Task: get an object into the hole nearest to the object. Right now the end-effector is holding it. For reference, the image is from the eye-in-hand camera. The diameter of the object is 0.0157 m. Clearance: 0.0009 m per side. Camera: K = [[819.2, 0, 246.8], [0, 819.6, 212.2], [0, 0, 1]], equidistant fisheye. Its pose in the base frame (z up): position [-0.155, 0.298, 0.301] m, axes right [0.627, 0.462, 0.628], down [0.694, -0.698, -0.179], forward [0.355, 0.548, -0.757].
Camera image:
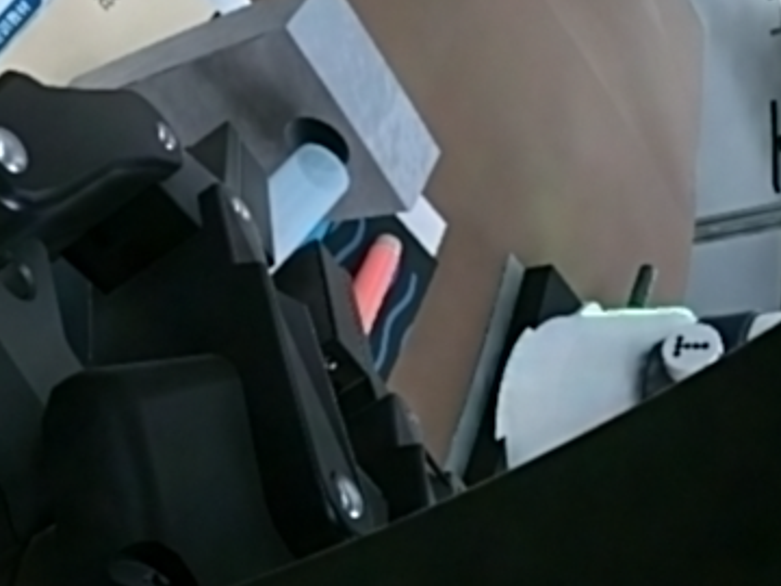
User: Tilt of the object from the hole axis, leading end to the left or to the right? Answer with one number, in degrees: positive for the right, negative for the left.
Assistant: +9.4

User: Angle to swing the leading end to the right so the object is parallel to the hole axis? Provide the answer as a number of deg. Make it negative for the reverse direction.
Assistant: -9.4

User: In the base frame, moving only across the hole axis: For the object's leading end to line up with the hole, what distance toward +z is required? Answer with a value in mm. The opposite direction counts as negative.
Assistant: +2

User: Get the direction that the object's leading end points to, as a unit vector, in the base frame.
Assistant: [0.13, 0.99, 0.11]

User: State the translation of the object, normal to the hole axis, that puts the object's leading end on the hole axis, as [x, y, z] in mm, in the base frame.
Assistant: [-6.0, 0.0, 2.1]

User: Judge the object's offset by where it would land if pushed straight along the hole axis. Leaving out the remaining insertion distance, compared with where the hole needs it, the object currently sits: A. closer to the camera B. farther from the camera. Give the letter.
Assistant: B

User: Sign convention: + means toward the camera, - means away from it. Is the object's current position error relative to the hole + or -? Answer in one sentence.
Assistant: The error is -.

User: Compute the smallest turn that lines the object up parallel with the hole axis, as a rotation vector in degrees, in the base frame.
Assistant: [-7, 0, 7]
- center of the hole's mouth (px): (316,144)
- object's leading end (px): (322,169)
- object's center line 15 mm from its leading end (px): (287,207)
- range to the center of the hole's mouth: 20.0 cm
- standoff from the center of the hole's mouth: 2 mm
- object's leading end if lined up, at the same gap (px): (313,150)
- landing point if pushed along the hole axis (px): (325,164)
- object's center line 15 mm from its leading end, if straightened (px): (296,211)
